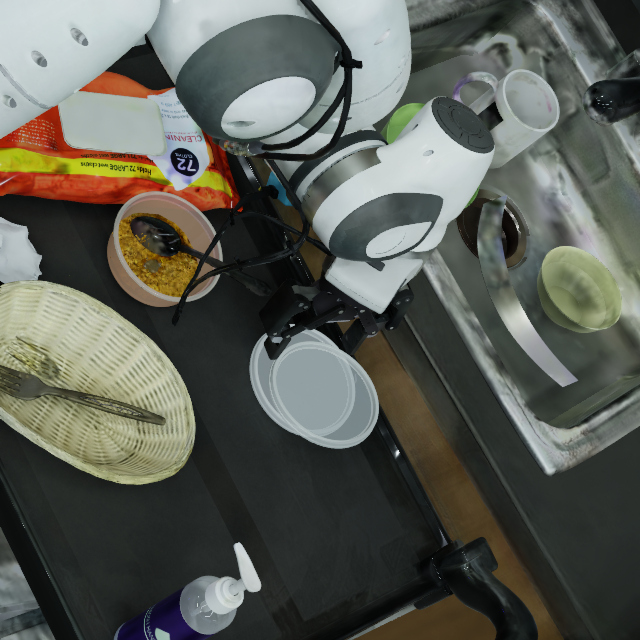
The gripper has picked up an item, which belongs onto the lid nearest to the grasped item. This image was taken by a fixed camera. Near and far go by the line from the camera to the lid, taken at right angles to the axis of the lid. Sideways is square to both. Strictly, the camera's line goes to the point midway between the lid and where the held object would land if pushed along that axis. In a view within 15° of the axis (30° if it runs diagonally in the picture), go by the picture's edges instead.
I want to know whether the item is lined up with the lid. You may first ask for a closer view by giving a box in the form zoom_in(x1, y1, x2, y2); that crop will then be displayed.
zoom_in(200, 230, 500, 530)
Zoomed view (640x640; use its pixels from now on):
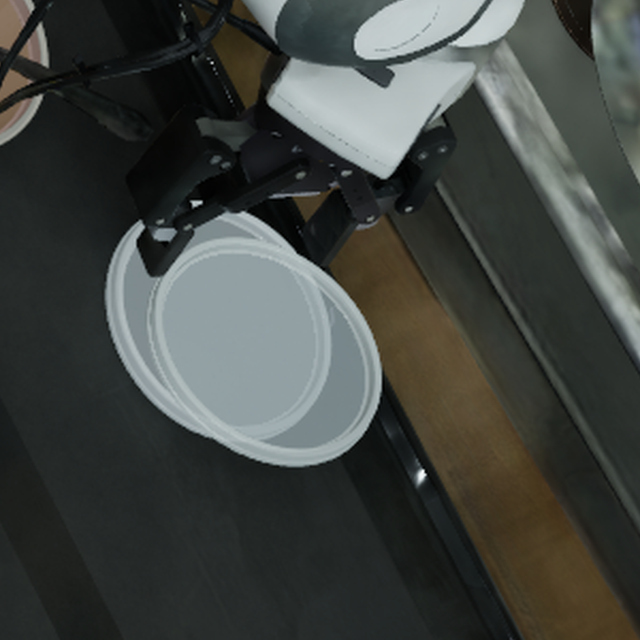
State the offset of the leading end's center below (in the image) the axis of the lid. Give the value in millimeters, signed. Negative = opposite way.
24.1
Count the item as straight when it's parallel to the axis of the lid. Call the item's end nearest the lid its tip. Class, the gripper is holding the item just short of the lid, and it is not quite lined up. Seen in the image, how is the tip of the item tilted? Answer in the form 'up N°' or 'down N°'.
down 9.2°
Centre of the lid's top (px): (225, 315)
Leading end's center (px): (262, 353)
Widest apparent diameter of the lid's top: 252 px
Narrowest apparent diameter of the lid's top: 194 px
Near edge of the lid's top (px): (143, 373)
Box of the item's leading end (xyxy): [146, 243, 375, 465]
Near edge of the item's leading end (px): (181, 409)
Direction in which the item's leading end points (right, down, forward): [-0.45, 0.54, 0.71]
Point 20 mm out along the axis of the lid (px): (248, 299)
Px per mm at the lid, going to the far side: 1.6
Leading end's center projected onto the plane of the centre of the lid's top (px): (249, 362)
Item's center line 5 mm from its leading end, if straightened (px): (267, 349)
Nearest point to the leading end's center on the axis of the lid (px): (238, 306)
